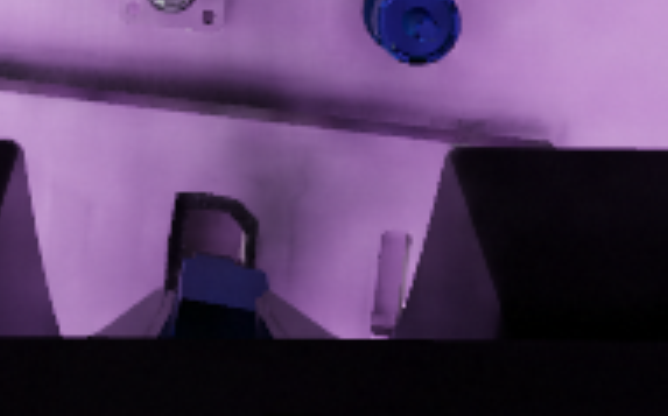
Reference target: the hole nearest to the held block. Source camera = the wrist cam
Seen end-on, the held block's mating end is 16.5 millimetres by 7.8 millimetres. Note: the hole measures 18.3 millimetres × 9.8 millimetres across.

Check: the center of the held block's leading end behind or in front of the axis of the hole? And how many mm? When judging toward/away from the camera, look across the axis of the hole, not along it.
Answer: Behind, 2.0 mm
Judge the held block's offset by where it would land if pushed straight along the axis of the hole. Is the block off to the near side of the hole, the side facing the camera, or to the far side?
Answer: far
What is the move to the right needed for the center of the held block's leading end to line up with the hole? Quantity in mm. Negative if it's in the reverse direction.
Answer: -0.1
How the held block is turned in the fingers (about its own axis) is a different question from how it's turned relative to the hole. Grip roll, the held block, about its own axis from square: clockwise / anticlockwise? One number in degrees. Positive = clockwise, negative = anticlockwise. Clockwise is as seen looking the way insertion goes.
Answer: +9
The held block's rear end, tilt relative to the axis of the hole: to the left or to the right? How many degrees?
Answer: Right, 1 deg
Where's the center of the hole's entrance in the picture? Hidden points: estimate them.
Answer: x=212, y=267
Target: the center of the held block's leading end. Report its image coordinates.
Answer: x=211, y=310
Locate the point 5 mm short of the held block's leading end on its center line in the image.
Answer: x=211, y=323
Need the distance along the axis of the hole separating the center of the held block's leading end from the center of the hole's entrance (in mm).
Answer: 12.2 mm
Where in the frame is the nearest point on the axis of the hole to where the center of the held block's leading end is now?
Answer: x=211, y=297
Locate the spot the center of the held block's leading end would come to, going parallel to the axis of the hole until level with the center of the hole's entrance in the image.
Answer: x=212, y=279
